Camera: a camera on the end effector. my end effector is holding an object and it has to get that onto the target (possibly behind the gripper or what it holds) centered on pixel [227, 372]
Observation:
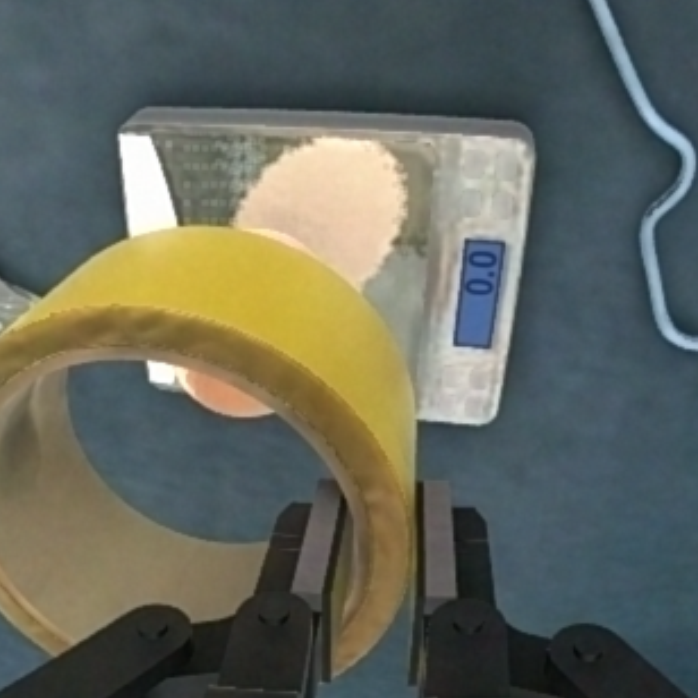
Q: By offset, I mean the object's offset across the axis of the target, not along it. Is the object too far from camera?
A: Yes
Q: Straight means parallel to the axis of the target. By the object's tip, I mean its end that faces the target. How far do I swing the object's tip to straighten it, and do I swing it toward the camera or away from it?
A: 13°, toward the camera
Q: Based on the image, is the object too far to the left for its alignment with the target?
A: No
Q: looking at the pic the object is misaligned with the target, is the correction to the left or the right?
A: to the left
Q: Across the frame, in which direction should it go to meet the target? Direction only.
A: left
